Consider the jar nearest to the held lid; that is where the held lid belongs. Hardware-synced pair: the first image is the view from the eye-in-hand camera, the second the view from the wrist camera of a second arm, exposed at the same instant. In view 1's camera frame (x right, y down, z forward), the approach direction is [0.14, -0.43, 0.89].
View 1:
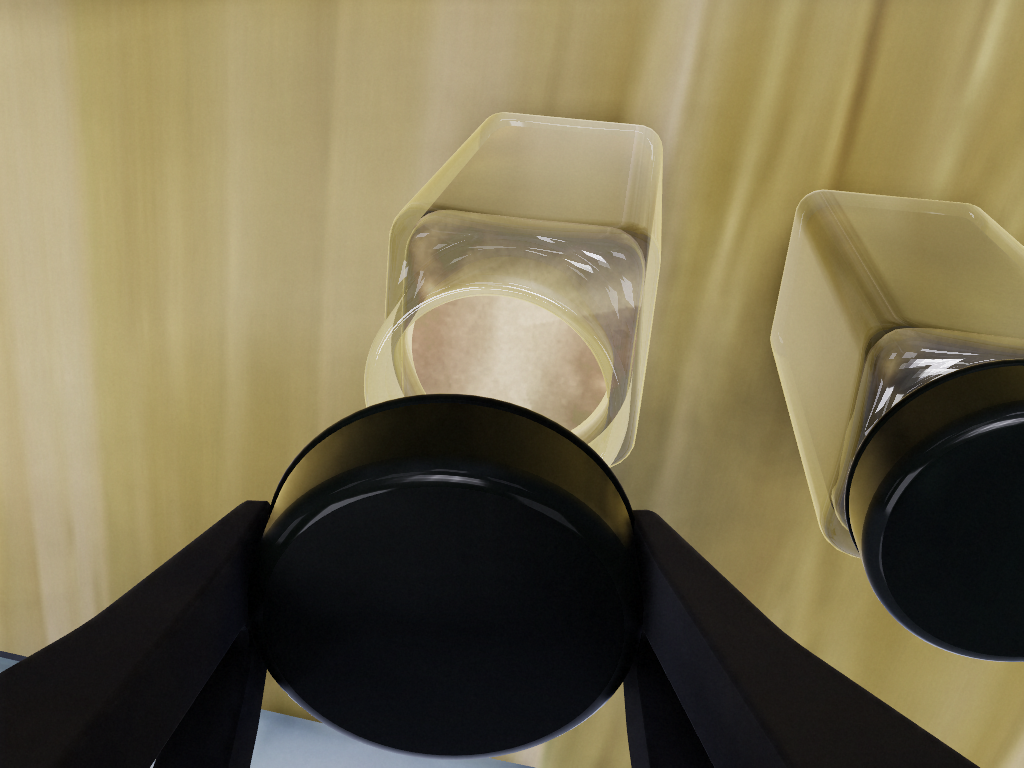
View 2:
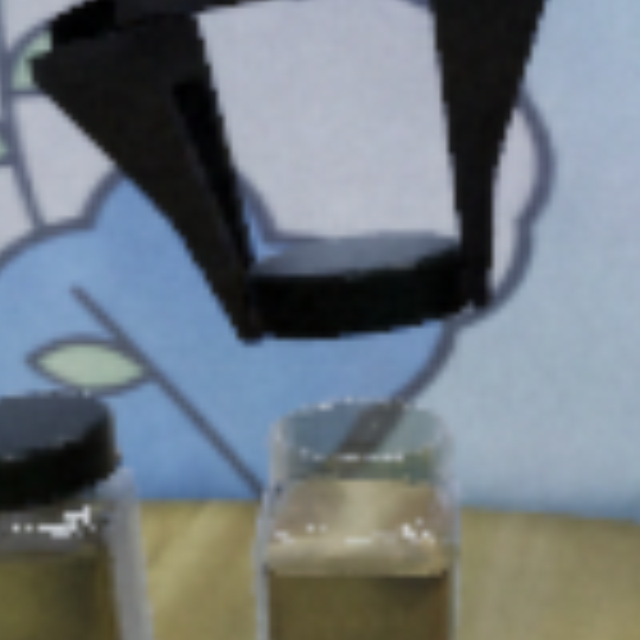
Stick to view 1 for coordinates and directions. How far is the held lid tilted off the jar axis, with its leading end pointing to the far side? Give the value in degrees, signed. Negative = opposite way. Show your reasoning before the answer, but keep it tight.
Leading end at [453, 550]
10 mm back along its center line: [446, 609]
If it were straight, that would be at [435, 605]
The difference has a component of 1.7 px to the far side
At about 7.11 px/mm, that's 1.7 / 7.11 = 0.2 mm
Its rear end leans asin(0.2 / 10) = 1° that way, so its leading end points to the near side
Final answer: -1
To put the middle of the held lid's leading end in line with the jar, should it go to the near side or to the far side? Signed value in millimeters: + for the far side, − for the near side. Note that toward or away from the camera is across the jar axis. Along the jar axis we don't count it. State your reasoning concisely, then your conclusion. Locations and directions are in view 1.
View 1: leading end at [453, 550], jar at [494, 405]
View 2: leading end at [362, 311], jar at [359, 426]
Let g be the gap along the axis, d the offset away from view 1's camera, and s the offset to the right in view 1
s ≈ 0.9 mm
In view 1 it looks 17.8 mm out along the axis: 0.48 g + 0.88 d - 0.01 s = 17.8
In view 2 it looks 25.5 mm out along the axis: 0.93 g + 0.35 d + 0.11 s = 25.5
Solving: g = 24.8 mm, d = 6.7 mm
Final answer: -6.7
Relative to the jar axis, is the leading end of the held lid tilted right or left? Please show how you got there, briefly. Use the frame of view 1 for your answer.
Leading end at [453, 550]
10 mm back along its center line: [446, 609]
If it were straight, that would be at [435, 605]
The difference has a component of 12.2 px right
At about 9.16 px/mm, that's 12.2 / 9.16 = 1.3 mm
Its rear end leans asin(1.3 / 10) = 7° that way, so its leading end points left
Final answer: left
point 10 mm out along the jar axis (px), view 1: [482, 440]
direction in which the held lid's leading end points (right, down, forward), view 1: [0.02, -0.49, 0.87]
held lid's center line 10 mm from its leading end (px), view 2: [356, 267]
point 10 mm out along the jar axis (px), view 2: [358, 384]
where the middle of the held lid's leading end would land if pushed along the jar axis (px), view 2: [364, 415]
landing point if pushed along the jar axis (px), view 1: [487, 447]
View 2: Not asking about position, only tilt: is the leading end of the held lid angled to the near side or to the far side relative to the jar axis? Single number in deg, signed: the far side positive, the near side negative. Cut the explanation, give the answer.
-4
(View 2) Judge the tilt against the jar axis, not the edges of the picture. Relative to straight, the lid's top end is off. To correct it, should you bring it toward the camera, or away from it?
toward
